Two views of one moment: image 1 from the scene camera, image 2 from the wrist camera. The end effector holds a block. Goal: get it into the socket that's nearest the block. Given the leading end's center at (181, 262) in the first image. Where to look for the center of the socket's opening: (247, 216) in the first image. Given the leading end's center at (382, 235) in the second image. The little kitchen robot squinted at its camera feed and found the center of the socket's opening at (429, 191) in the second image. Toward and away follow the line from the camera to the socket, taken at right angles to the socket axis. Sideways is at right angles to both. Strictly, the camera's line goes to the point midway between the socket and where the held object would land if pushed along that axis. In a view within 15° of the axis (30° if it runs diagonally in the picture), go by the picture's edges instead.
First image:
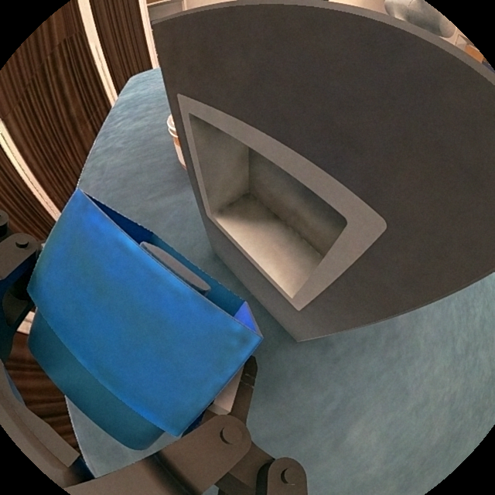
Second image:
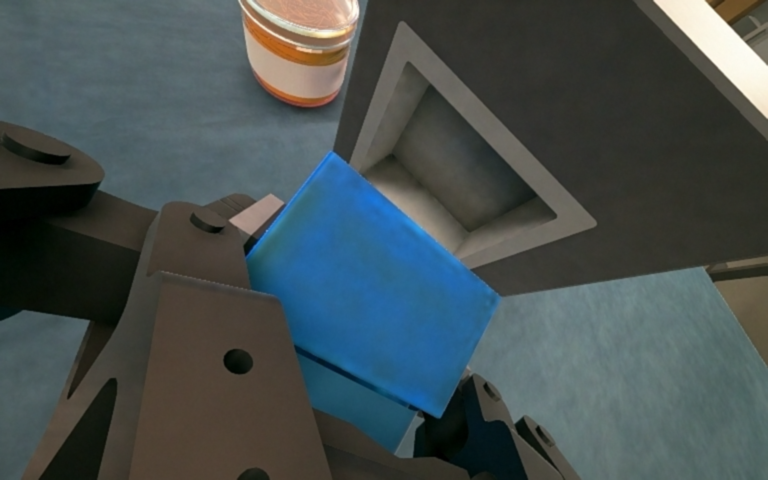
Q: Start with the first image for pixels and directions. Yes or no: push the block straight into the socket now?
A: No. Swing the block's rear end 17.7 degrees up in the image and 6.5 degrees closer to the camera, pivoting on its leading end. Twist it 16.1 degrees counterclockwise, as seen from its rear end. Then slide it straight in.
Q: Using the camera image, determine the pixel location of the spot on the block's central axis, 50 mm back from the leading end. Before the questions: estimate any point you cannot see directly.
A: (118, 359)
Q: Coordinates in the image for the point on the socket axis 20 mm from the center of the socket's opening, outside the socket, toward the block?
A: (206, 245)
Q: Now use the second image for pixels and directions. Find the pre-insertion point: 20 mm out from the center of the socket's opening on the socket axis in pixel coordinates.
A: (400, 218)
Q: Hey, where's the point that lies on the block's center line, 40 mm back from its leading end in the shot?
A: (316, 333)
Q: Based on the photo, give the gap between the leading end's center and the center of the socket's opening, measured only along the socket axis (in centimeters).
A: 3.1 cm
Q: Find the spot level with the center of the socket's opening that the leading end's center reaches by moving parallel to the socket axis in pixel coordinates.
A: (430, 190)
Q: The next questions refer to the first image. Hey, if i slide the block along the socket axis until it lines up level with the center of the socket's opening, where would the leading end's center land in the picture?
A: (247, 214)
